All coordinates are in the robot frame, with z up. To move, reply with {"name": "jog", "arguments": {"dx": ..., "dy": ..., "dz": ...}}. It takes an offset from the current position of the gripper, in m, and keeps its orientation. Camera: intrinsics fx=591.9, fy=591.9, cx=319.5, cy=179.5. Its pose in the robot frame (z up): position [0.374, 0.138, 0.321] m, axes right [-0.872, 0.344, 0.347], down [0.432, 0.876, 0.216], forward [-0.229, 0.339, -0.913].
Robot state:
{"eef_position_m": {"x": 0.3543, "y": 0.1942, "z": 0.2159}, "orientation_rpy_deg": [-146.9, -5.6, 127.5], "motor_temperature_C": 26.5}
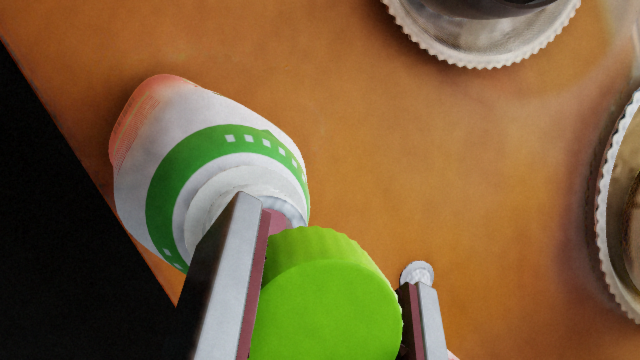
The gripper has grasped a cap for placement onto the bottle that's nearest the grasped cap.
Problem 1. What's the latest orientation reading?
[-146.9, -5.6, 127.5]
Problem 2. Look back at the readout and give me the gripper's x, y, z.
{"x": 0.3543, "y": 0.1942, "z": 0.2159}
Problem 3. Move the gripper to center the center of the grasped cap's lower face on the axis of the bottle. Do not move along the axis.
{"name": "jog", "arguments": {"dx": -0.0004, "dy": -0.0008, "dz": 0.0000}}
